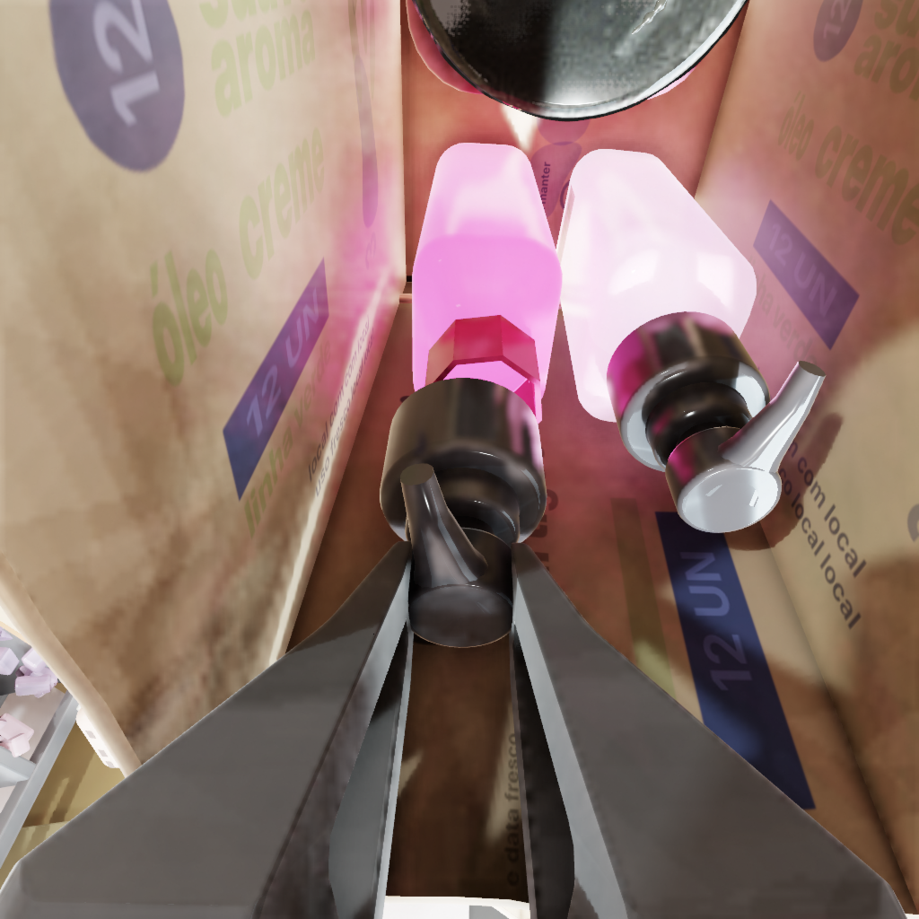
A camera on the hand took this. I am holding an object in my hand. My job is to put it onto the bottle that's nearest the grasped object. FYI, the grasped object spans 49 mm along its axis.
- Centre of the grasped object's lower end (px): (464, 440)
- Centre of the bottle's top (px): (483, 406)
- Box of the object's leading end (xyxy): [390, 377, 539, 493]
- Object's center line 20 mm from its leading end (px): (463, 500)
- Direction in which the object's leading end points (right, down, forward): [0.02, -0.66, 0.75]
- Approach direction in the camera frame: [0.02, -0.66, 0.75]
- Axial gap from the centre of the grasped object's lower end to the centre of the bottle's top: 8.6 mm
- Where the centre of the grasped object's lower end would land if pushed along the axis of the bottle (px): (465, 417)
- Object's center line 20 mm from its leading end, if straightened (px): (462, 500)
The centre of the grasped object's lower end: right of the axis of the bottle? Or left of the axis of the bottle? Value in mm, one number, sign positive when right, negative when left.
-4.6
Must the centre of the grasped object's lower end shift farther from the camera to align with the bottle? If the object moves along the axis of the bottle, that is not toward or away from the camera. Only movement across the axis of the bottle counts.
No
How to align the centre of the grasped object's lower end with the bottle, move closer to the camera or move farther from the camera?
Closer
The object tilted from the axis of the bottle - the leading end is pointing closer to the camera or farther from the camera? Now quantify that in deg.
0°
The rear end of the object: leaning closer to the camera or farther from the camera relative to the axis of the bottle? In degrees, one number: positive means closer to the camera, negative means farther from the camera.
0
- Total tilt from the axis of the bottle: 0°
